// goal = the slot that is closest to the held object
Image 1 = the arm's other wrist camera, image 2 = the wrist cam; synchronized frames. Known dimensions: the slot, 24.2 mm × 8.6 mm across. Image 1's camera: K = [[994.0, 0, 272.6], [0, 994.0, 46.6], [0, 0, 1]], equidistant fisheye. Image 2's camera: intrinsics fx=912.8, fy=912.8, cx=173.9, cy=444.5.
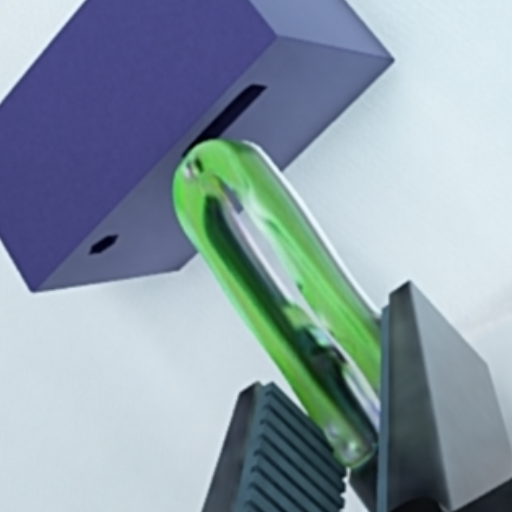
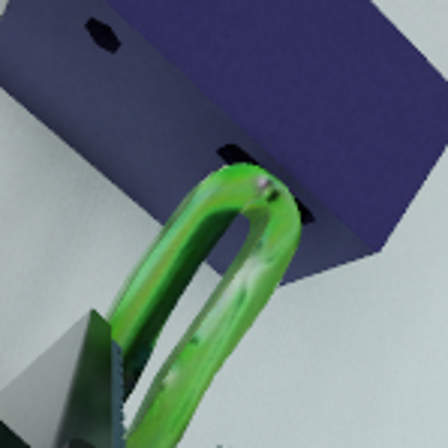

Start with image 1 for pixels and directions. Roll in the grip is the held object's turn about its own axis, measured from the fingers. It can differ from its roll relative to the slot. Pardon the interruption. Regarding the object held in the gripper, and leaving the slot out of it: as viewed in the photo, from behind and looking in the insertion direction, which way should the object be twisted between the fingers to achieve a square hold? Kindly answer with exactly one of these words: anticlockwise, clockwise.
clockwise
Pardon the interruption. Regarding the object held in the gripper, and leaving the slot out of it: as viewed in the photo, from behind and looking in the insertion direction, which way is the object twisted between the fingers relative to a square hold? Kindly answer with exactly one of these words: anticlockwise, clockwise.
anticlockwise
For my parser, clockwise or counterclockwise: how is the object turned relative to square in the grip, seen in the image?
counterclockwise
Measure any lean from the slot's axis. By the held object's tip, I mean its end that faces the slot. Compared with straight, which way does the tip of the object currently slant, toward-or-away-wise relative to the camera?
Away from the camera
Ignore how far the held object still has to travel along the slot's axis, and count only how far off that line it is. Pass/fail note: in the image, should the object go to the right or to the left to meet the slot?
To the right
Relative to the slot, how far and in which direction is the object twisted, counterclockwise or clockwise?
It's twisted 4.2° counterclockwise.
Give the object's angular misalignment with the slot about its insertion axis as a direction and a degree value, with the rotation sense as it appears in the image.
anticlockwise 4.2 deg
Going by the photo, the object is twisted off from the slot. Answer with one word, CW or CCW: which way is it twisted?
CCW
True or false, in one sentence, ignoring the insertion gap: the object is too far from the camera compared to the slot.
False, it is not too far from the camera.
